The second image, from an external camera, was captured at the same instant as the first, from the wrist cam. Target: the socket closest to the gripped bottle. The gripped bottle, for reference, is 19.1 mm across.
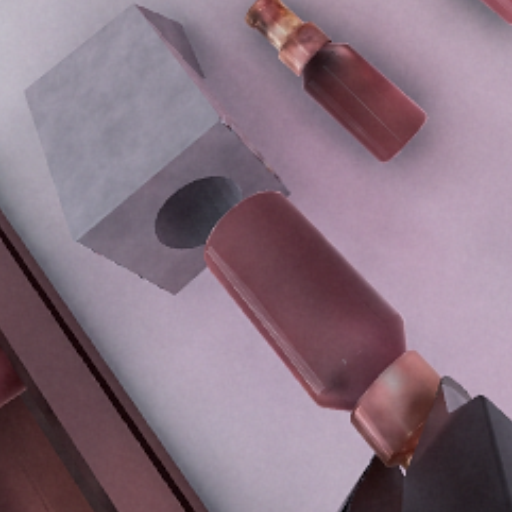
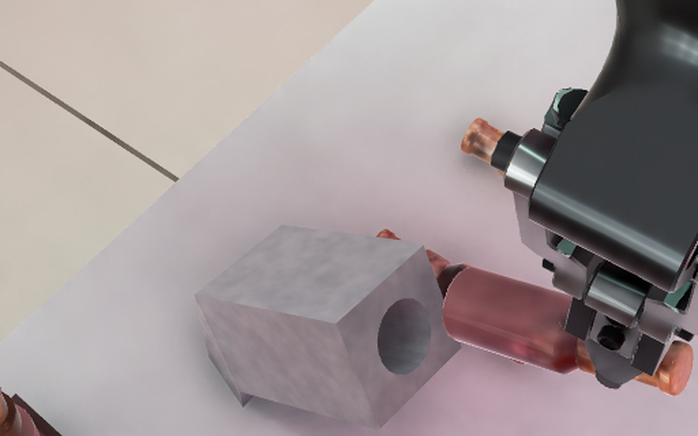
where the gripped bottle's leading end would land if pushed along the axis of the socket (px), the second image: [412, 293]
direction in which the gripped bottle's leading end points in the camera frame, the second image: [-0.80, -0.22, 0.55]
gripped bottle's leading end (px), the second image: [459, 301]
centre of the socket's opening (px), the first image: [200, 213]
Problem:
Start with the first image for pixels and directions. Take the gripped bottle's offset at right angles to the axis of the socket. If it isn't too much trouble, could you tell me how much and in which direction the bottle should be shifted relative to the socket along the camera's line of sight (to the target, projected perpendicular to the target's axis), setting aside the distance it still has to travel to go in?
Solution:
9.7 mm away from the camera
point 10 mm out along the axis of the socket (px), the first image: [219, 246]
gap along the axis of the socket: 16.0 mm
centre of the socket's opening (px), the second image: [404, 336]
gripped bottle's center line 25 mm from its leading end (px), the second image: [548, 328]
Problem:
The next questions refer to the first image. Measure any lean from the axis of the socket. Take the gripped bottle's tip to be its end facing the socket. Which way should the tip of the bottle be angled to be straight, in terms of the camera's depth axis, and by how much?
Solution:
Away from the camera, 12°
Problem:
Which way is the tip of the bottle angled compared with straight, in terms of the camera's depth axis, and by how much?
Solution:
Toward the camera, 12°
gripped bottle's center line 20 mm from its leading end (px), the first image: [313, 305]
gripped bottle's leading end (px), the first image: [241, 224]
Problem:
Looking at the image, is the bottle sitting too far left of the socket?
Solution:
No
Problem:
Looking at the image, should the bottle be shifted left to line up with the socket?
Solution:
Yes
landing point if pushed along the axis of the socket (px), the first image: [208, 172]
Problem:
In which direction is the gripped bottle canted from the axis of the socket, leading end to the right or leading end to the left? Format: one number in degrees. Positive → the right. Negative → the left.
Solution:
-8
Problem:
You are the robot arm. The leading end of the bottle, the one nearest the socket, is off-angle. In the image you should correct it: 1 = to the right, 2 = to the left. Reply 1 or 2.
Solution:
1
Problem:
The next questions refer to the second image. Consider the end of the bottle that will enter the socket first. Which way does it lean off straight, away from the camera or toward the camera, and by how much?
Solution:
Toward the camera, 13°
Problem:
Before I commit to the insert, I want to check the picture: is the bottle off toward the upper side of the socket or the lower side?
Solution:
It's off toward the upper side in the picture.
